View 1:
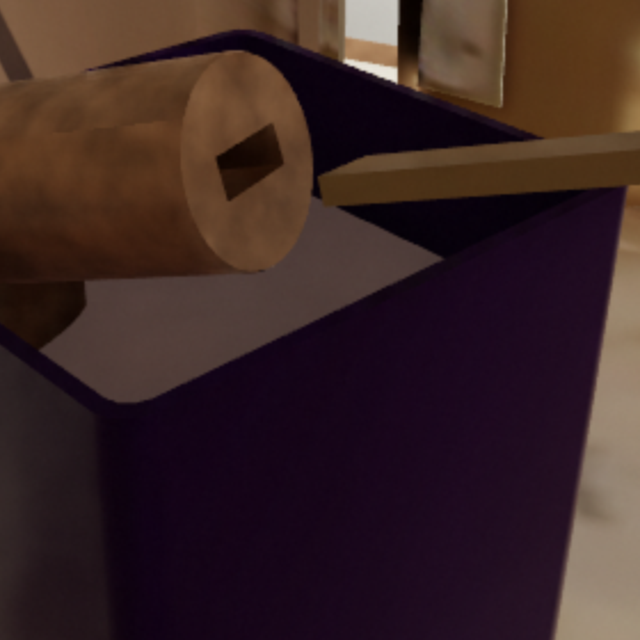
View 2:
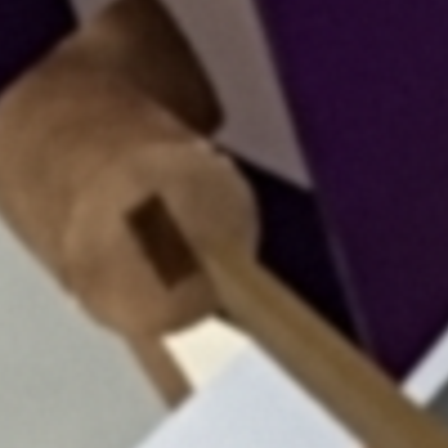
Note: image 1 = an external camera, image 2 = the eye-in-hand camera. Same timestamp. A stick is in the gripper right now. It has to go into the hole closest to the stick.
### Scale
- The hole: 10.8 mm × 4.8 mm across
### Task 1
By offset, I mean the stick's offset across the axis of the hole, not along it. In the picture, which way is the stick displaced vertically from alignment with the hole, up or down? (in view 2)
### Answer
Down
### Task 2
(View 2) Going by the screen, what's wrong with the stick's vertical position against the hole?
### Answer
It's low
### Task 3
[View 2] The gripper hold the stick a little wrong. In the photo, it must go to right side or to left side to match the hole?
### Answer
Left side
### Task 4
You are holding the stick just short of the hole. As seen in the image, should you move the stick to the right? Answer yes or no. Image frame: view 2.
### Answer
No
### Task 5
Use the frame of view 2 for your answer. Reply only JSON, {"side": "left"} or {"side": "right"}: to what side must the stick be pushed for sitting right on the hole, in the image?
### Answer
{"side": "left"}
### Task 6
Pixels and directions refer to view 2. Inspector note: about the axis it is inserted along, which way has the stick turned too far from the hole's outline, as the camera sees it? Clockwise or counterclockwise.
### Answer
clockwise
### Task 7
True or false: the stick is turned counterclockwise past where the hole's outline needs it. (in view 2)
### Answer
False
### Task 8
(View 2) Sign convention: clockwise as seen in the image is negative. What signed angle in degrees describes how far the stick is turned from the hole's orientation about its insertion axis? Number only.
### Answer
-7.8
